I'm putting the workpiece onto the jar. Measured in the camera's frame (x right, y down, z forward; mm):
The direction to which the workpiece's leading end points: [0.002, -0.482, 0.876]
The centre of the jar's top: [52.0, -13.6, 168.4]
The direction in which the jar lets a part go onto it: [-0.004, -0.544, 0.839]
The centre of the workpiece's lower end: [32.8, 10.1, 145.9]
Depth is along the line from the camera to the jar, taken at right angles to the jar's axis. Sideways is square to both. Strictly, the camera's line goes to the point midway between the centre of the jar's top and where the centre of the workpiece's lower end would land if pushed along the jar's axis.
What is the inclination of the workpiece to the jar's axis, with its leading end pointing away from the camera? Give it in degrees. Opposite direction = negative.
4
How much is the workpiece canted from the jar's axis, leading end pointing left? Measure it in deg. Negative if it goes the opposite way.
2
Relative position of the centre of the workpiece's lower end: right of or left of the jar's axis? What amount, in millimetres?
Left, 21 mm
